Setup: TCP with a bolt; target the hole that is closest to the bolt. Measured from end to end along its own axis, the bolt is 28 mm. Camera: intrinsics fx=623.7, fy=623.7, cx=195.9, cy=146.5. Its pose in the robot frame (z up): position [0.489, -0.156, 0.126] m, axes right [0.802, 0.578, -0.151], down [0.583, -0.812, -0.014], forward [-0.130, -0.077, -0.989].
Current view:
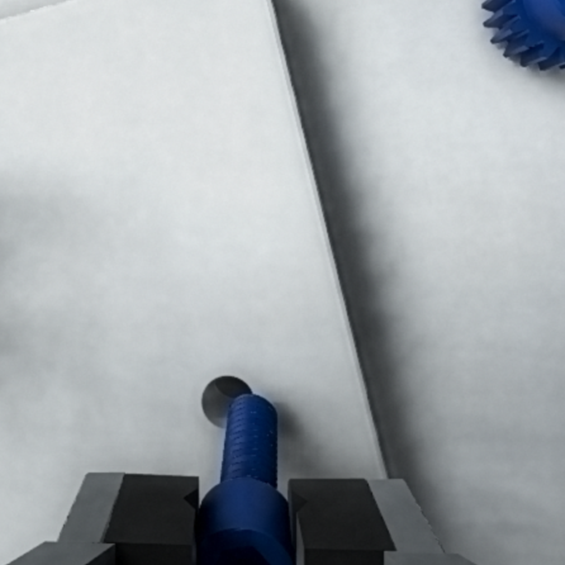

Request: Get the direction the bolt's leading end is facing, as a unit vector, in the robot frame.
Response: [-0.18, 0.21, -0.96]
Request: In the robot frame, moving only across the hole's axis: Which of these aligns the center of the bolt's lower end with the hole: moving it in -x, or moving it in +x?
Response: -x
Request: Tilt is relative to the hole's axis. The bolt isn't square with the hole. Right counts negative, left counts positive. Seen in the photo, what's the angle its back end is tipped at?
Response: -4.2°
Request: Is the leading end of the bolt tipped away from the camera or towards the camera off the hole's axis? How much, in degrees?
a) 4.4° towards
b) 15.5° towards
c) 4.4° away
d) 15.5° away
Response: b
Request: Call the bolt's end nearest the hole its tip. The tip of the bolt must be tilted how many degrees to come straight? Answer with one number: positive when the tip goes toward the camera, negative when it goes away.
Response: -15.5°
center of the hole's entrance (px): (228, 403)
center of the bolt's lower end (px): (252, 413)
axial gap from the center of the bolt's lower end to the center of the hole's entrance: 3.0 mm
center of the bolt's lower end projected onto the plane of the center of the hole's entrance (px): (253, 406)
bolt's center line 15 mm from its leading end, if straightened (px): (246, 457)
